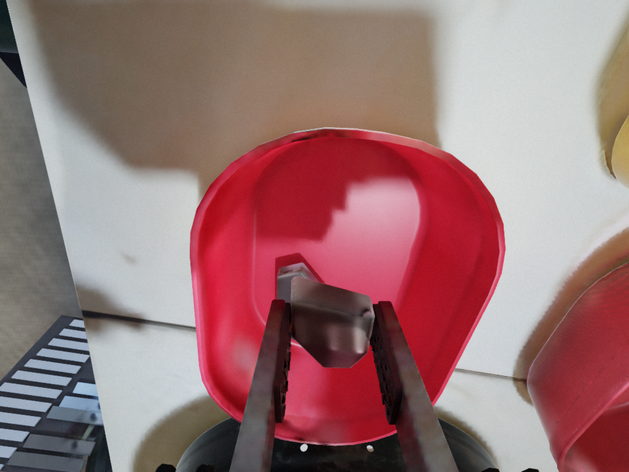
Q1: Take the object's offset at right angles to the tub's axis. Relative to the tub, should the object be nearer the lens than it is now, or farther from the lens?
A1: Farther
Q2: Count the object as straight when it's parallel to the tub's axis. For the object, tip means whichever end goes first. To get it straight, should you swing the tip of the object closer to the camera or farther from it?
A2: farther
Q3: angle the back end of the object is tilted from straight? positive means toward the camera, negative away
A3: -10°
